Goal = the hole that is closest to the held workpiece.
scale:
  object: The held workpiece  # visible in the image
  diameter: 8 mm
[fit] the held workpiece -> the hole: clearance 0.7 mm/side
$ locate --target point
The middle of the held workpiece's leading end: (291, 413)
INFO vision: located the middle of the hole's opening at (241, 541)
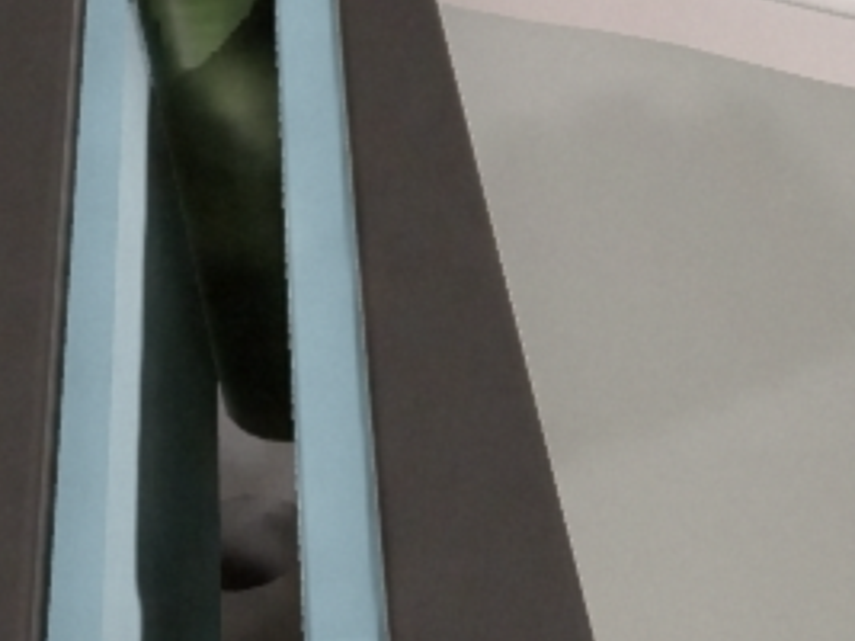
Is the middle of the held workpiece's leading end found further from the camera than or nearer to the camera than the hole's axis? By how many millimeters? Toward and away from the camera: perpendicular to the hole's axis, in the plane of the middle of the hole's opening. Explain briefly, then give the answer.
Leading end at (291, 413), hole at (241, 541)
Gap along the axis ≈ 7.9 mm
Pushed straight in, it lands at (308, 510)
Its miss has a component of 17.1 px further from the camera
Scale that way ≈ 9.76 px/mm
Offset = 17.1 / 9.76 = 1.8 mm
Final answer: 1.8 mm further

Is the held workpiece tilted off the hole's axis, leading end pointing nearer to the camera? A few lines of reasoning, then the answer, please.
If it were straight, the held workpiece would be seen about 55° from end-on
It's seen about 46° from end-on
Its rear end leans 55 - 46 = 9° nearer to the camera, so its leading end points further from the camera
Final answer: No

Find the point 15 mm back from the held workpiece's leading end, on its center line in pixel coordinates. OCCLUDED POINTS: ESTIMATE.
(258, 230)

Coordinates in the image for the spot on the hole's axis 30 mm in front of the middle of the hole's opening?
(155, 127)

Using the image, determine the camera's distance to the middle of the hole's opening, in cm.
10.3 cm

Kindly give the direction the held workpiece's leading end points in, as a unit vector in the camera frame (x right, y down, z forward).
[0.12, 0.77, 0.62]

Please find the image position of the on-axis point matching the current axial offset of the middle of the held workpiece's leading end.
(220, 444)

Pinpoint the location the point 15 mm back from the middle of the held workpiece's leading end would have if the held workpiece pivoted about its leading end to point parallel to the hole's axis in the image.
(255, 208)
